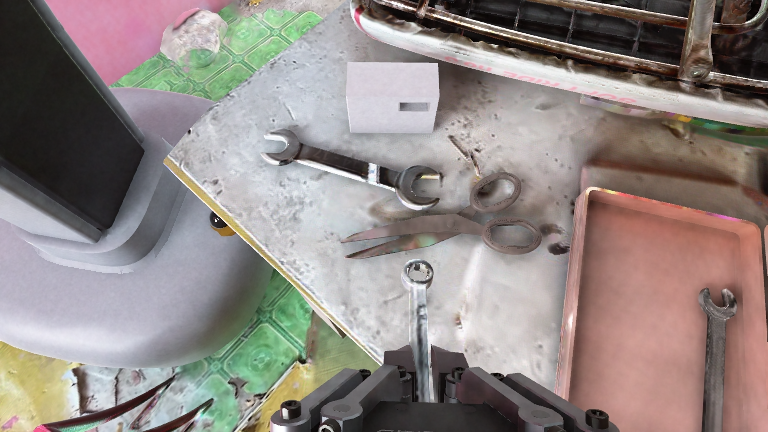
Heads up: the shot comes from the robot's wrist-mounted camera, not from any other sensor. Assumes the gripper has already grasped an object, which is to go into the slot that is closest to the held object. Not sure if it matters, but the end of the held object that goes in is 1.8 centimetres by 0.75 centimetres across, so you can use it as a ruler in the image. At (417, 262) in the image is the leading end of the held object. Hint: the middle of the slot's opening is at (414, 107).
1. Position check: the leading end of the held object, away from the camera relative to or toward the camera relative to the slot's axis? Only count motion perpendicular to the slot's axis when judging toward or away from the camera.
toward
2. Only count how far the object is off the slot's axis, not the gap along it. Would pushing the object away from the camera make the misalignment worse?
No
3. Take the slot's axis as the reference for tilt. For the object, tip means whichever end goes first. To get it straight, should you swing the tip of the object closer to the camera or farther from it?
closer
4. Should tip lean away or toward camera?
toward
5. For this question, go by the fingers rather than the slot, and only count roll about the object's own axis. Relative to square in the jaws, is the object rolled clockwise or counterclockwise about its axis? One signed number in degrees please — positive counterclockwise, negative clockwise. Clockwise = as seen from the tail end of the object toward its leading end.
-0.7
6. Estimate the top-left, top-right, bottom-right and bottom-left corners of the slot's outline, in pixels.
(399, 102), (429, 102), (427, 111), (399, 111)
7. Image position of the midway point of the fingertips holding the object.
(419, 347)
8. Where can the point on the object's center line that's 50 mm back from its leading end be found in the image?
(420, 344)
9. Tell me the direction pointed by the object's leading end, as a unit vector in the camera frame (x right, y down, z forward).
[0.01, -0.76, 0.65]
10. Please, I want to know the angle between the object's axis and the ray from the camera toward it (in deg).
55.7°
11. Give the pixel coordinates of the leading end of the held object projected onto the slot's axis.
(417, 268)
